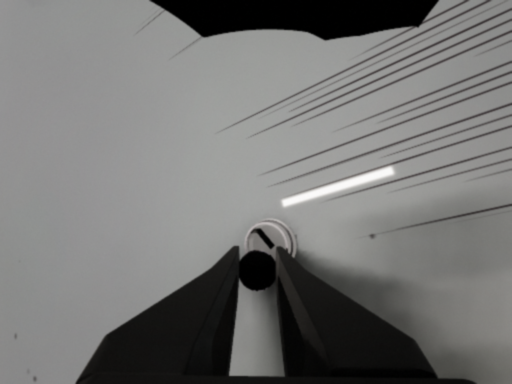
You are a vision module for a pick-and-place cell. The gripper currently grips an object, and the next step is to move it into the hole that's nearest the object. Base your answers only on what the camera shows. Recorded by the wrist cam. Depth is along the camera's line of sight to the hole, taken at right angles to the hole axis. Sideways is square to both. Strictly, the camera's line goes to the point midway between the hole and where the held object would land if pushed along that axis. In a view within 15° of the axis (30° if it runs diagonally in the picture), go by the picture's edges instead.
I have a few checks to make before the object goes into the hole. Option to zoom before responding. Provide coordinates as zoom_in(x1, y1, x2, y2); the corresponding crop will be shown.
zoom_in(200, 220, 350, 370)
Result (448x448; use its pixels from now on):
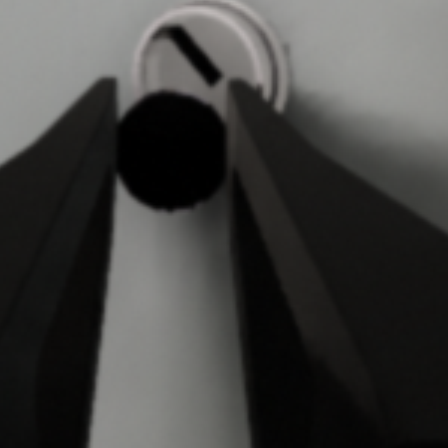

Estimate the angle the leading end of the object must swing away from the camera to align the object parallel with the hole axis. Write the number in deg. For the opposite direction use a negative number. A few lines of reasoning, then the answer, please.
Leading end at x=171, y=147
10 mm back along its center line: x=172, y=158
If it were straight, that would be at x=145, y=159
The difference has a component of 22.9 px closer to the camera
At about 5.52 px/mm, that's 22.9 / 5.52 = 4.1 mm
Its rear end leans asin(4.1 / 10) = 24° that way, so its leading end points farther from the camera
=> -24

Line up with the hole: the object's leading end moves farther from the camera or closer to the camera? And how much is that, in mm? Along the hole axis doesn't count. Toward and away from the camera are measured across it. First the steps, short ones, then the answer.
Leading end at x=171, y=147, hole at x=194, y=77
Gap along the axis ≈ 4.6 mm
Pushed straight in, it lands at x=182, y=142
Its miss has a component of 32.5 px farther from the camera
Scale that way ≈ 5.06 px/mm
Offset = 32.5 / 5.06 = 6.4 mm
=> Closer, 6.4 mm
